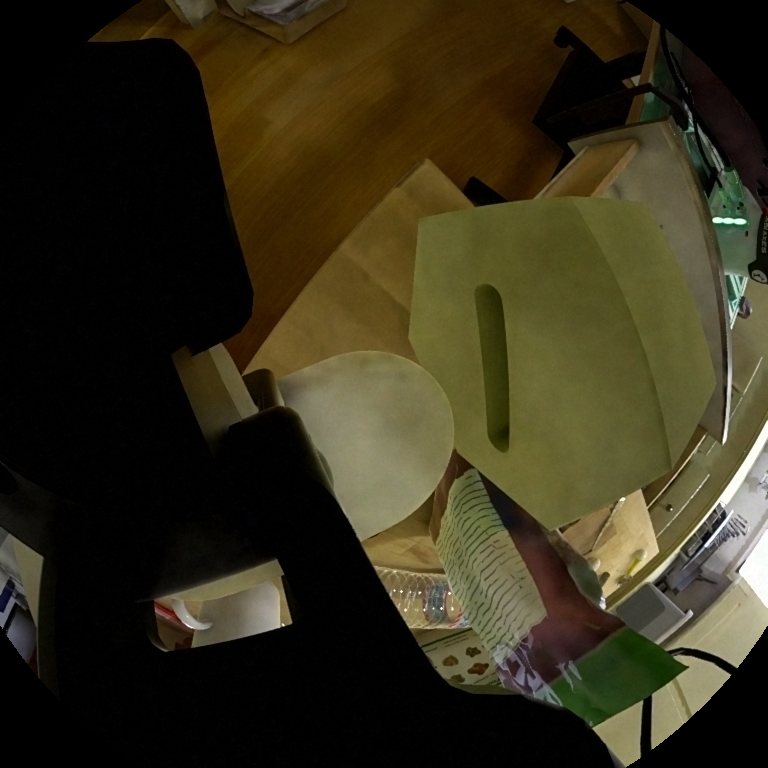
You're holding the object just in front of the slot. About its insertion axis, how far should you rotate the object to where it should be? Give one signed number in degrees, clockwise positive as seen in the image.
+3.7°
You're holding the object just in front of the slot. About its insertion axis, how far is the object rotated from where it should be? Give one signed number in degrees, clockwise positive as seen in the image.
-3.7°
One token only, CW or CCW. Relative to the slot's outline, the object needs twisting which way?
CW
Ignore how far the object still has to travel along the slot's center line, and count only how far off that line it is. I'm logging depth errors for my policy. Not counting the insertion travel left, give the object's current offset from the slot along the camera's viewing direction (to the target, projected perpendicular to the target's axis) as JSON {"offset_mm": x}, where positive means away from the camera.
{"offset_mm": 4.8}
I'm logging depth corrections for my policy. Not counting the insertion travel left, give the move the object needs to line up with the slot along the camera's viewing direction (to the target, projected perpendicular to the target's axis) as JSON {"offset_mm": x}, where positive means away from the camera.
{"offset_mm": -4.8}
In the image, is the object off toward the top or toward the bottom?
Bottom
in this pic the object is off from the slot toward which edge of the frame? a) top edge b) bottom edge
b
